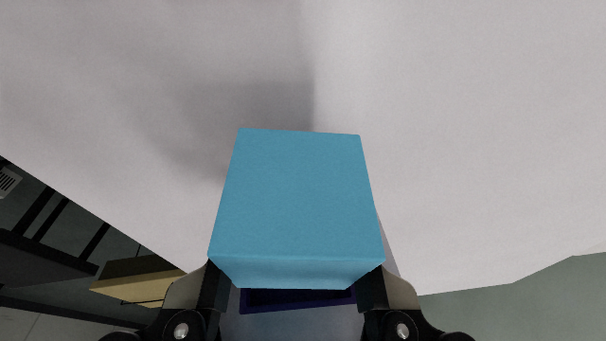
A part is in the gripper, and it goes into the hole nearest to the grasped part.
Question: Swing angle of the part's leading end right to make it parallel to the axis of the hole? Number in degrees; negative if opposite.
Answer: -1
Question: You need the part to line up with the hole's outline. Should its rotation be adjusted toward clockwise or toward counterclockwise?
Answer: It should be adjusted toward counterclockwise.
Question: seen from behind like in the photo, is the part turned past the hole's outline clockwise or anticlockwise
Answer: clockwise
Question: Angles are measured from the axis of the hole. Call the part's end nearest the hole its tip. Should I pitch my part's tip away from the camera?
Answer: No.
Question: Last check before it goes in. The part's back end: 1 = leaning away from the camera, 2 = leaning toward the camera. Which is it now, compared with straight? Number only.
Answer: 2
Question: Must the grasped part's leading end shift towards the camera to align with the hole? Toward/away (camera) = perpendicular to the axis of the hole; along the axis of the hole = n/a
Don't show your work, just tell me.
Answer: yes
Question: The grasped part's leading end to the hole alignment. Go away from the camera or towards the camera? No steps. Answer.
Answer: towards
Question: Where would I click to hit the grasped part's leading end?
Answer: (293, 234)
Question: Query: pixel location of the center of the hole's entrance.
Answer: (296, 248)
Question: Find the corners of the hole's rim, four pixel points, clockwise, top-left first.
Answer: (251, 209), (332, 207), (352, 297), (245, 306)
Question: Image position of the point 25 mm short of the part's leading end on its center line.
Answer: (295, 217)
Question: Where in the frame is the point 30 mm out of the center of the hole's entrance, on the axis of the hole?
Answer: (300, 227)
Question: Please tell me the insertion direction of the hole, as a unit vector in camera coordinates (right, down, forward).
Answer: [-0.11, 0.67, 0.74]
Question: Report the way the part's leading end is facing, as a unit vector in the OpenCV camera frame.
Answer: [-0.08, 0.59, 0.80]
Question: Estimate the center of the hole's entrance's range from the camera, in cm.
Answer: 15.6 cm
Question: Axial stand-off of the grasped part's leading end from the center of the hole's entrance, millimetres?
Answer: 14.1 mm
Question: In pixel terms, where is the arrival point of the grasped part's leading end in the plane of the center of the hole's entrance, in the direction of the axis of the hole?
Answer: (291, 244)
